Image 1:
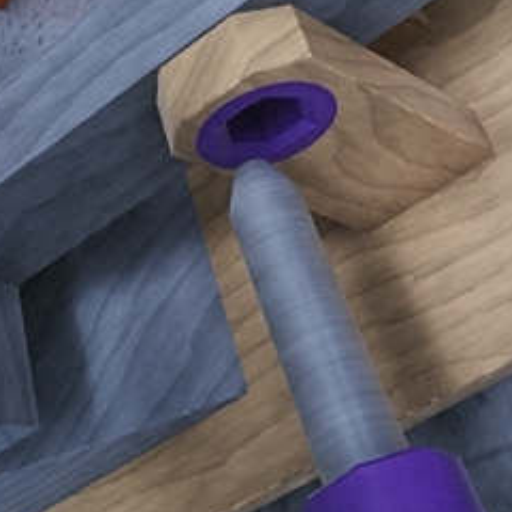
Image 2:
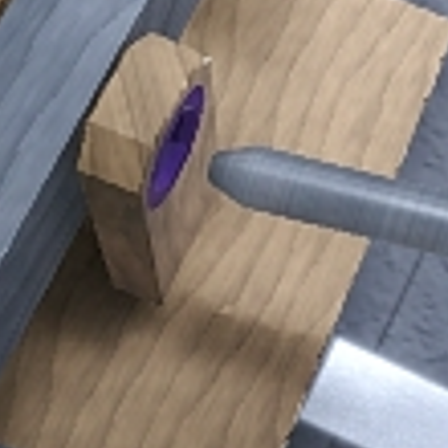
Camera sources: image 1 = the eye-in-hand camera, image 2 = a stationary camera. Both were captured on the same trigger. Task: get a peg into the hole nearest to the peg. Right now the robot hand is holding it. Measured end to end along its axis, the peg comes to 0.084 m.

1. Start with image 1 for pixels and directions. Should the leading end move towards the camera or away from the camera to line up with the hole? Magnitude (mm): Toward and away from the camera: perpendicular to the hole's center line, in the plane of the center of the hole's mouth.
away, 2.1 mm

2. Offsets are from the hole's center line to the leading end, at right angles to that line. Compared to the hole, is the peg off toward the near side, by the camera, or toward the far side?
Toward the near side, 2.1 mm.

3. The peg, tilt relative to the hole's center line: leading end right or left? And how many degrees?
left, 2°

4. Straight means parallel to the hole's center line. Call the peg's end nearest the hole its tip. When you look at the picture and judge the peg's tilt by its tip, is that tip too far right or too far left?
The tip is too far left.

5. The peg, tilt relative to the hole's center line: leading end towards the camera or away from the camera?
away

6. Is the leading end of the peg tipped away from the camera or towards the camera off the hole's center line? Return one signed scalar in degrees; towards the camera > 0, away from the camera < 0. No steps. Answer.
-9
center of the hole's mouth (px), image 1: (267, 125)
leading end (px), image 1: (251, 170)
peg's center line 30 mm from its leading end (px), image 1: (349, 421)
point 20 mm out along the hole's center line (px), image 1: (323, 280)
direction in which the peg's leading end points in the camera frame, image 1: [-0.34, -0.66, 0.67]
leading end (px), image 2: (212, 167)
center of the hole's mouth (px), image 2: (174, 146)
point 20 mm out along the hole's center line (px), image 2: (322, 206)
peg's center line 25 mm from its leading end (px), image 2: (408, 215)
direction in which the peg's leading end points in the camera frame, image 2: [-0.97, -0.24, 0.00]
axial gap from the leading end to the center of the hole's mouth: 6.0 mm
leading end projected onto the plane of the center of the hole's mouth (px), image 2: (166, 148)
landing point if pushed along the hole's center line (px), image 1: (237, 126)

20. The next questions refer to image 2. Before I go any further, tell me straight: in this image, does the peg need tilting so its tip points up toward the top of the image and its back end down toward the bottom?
Yes

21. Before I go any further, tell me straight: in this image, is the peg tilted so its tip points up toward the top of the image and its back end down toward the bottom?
No
